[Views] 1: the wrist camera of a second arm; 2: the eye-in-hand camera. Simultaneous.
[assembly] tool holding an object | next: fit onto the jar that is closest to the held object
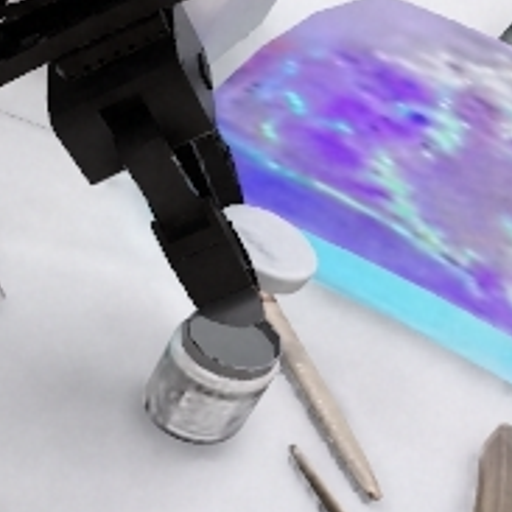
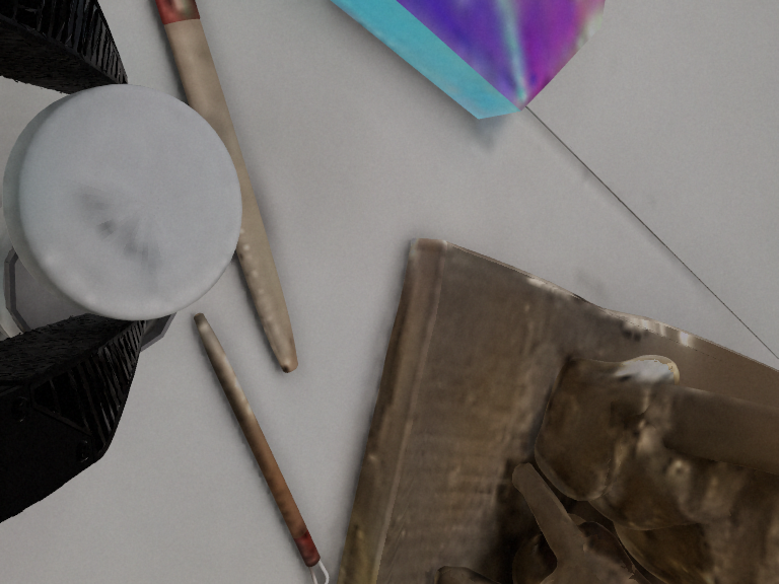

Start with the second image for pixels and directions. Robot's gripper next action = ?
Tilt the object's rear end 7.6° to the near side, pivoting on its leading end. Move the object 23.0 mm toward the bottom of the picture and 8.1 mm to the far side. Then push it straight on.
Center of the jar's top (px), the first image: (235, 335)
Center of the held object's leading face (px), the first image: (255, 256)
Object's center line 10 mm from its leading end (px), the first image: (267, 242)
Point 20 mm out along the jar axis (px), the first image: (253, 307)
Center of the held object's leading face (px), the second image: (126, 205)
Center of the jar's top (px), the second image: (103, 283)
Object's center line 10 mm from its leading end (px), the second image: (145, 205)
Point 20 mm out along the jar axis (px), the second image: (126, 289)
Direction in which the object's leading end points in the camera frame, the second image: [-0.75, -0.08, 0.65]
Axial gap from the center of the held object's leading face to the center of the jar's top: 34.7 mm
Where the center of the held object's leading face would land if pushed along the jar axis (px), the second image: (87, 205)
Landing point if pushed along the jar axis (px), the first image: (225, 305)
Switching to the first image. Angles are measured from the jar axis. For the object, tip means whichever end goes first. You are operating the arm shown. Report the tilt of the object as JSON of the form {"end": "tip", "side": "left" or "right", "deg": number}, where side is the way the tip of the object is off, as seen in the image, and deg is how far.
{"end": "tip", "side": "left", "deg": 7.0}
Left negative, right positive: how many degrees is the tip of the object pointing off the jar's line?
-7.0°
